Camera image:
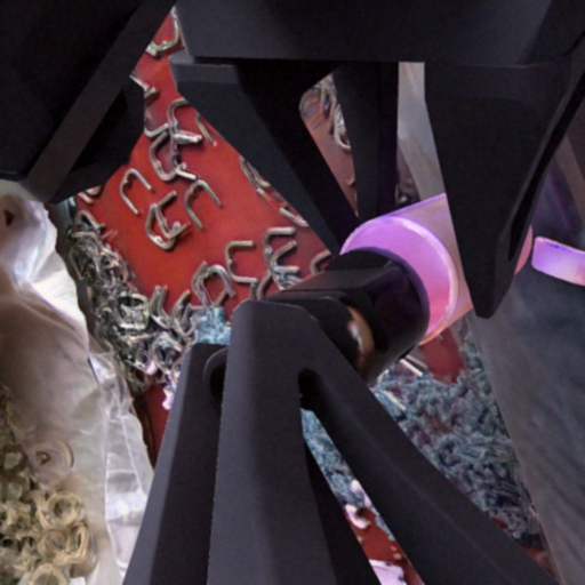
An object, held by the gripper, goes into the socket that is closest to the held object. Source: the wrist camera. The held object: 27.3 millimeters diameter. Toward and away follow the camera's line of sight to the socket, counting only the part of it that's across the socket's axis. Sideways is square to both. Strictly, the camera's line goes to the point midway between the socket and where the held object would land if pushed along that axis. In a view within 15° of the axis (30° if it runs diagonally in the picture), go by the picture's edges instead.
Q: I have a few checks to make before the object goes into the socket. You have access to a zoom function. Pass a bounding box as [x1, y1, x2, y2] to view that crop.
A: [240, 190, 490, 440]
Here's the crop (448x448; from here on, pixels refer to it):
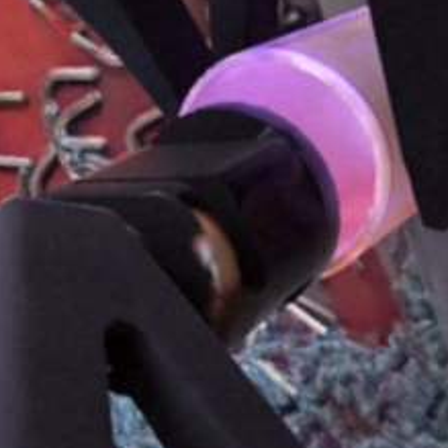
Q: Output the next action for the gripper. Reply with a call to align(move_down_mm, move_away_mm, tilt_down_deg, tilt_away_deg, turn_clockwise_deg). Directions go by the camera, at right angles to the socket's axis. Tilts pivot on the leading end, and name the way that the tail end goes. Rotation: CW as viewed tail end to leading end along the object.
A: align(-2.1, -4.1, -1, 1, 0)
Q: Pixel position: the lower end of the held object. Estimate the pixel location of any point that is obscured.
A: [243, 203]
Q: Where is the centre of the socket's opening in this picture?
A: [272, 168]
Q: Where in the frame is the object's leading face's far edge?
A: [169, 244]
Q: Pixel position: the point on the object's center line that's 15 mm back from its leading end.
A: [186, 238]
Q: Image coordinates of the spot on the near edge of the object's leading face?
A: [327, 157]
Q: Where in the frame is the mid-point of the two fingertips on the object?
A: [5, 246]
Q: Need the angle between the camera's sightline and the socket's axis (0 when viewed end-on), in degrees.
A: 31
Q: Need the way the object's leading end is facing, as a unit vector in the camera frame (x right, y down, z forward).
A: [0.56, -0.27, 0.79]
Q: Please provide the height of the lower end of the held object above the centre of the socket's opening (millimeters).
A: 3.7
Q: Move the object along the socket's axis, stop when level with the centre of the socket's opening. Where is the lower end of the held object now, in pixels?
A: [257, 195]
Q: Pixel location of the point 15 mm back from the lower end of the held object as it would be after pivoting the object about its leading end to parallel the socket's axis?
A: [183, 237]
